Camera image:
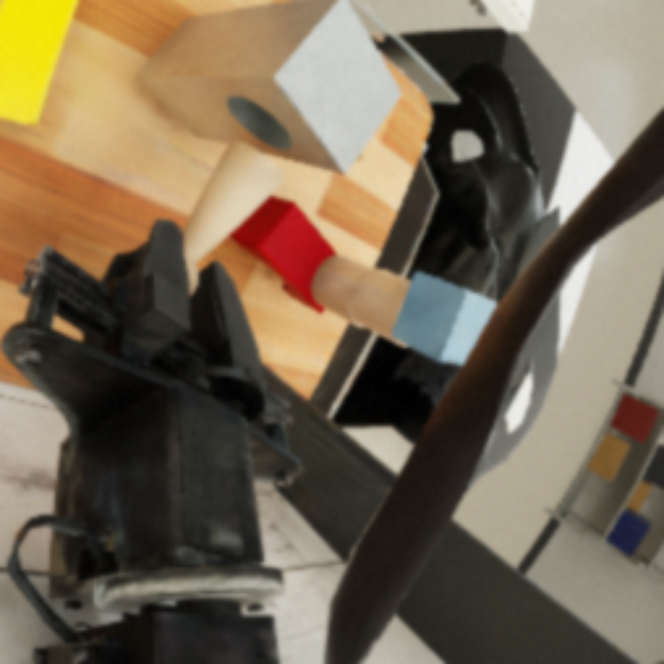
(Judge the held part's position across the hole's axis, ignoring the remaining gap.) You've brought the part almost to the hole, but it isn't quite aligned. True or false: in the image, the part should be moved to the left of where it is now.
True

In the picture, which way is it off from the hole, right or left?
right
